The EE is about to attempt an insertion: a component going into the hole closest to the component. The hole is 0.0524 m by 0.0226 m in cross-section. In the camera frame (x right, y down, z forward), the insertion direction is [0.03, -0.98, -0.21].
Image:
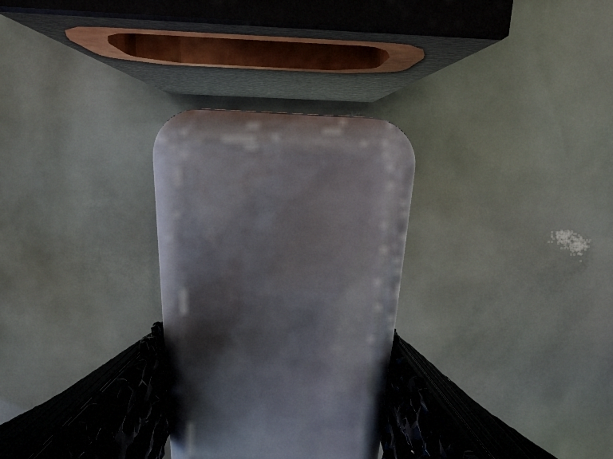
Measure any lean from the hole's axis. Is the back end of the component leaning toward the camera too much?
No
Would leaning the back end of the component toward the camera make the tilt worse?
No
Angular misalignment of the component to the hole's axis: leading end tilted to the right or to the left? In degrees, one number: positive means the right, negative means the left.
+1
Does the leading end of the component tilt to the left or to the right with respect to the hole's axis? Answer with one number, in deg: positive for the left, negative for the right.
-1
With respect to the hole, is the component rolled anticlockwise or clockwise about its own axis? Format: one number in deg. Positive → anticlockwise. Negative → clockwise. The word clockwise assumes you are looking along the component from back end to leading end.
+2
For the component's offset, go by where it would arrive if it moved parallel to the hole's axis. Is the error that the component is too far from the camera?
No
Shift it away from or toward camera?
Away
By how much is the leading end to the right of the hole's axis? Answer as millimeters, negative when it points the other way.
+6.7
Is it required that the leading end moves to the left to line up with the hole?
Yes
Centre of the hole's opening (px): x=253, y=55
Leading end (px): x=287, y=112
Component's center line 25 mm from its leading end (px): x=283, y=236
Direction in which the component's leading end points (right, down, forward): [0.05, -0.96, -0.28]
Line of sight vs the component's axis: 90 degrees
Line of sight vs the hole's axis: 78 degrees
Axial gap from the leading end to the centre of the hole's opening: 11.0 mm
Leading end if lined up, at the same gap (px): x=253, y=113
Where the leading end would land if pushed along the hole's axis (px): x=289, y=51
